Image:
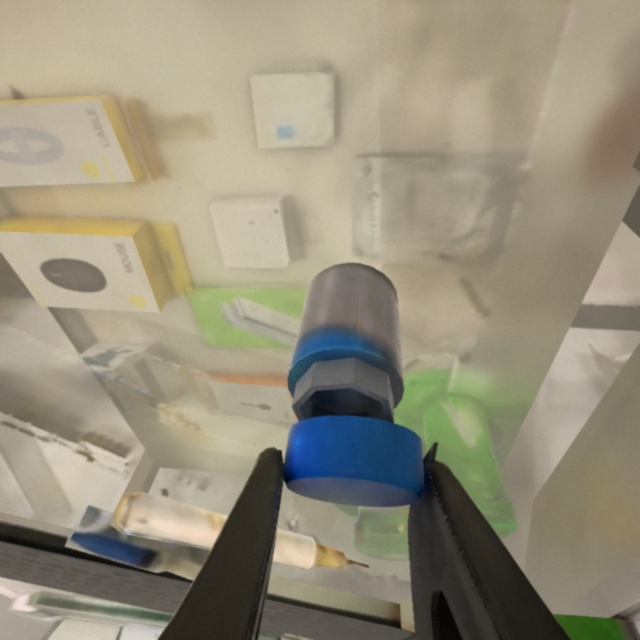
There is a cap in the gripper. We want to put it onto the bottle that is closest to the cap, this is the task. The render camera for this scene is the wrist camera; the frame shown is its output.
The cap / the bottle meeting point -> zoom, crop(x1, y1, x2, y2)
crop(250, 300, 470, 520)
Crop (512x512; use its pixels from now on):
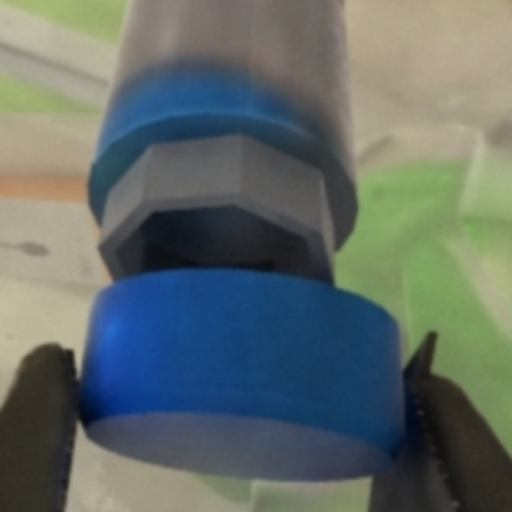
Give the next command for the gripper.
Tilt the cap's tail end 13.8° toward the camera, pivoting on its leading end. Shift the cap 2.6 mm left and 2.4 mm toward the camera. Then slide it straight on.
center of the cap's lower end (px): (242, 326)
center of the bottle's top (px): (215, 270)
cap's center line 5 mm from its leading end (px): (239, 387)
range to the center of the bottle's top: 7.9 cm
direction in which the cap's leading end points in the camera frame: [0.10, -0.82, 0.57]
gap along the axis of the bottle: 3.7 mm
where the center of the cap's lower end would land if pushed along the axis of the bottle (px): (244, 288)
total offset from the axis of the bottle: 3.5 mm
